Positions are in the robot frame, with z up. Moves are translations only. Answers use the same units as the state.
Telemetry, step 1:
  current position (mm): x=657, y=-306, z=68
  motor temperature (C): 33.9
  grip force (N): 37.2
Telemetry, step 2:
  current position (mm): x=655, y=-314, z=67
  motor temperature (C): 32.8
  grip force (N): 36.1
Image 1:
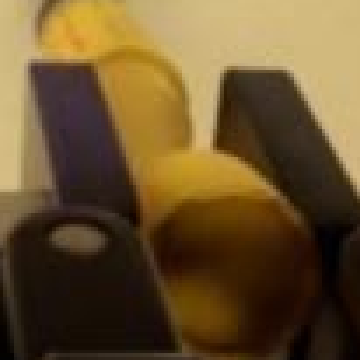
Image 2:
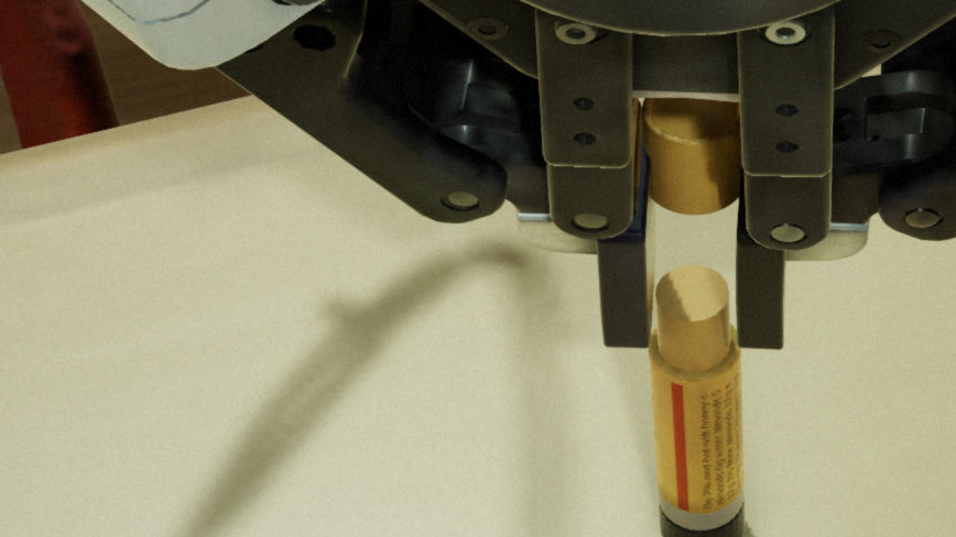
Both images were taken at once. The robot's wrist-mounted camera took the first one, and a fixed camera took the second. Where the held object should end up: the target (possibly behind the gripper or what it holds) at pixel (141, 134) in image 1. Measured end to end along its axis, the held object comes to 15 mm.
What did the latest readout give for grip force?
36.1 N

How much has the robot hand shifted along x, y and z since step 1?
x=-2, y=-8, z=-1

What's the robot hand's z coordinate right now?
67
